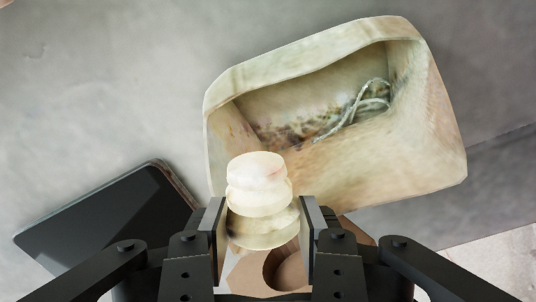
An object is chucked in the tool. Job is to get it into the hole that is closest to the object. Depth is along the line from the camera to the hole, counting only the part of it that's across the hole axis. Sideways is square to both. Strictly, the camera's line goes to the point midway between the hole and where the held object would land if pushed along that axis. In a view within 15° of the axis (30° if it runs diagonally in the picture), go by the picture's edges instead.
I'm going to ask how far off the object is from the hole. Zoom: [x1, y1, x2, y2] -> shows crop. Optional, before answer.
[150, 32, 420, 302]
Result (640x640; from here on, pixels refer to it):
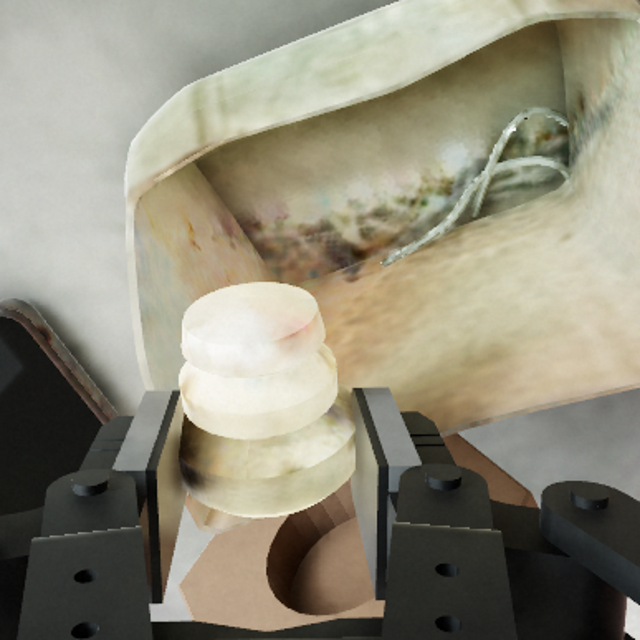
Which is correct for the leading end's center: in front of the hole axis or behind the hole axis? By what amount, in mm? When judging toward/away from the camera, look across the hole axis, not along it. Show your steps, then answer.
Leading end at (269,469), hole at (341,541)
Gap along the axis ≈ 44.8 mm
Pushed straight in, it lands at (361,610)
Its miss has a component of 68.7 px toward the viewer
Scale that way ≈ 3.23 px/mm
Offset = 68.7 / 3.23 = 21.3 mm
So: In front, 21.3 mm
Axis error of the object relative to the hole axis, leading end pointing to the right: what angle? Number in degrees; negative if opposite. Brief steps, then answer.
Leading end at (269,469)
30 mm back along its center line: (252,334)
If it were straight, that would be at (195,354)
The difference has a component of 59.1 px to the right
At about 5.6 px/mm, that's 59.1 / 5.6 = 10.6 mm
Its back end leans asin(10.6 / 30) = 21° that way, so its leading end points to the left
So: -21
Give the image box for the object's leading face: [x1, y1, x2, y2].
[191, 423, 348, 523]
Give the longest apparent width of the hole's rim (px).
170 px
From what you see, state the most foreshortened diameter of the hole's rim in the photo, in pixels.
119 px
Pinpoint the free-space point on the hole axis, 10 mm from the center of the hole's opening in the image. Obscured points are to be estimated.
(323,513)
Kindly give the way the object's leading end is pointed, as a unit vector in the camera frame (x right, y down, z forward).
[0.10, 0.90, 0.42]
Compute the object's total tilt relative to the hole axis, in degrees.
21°
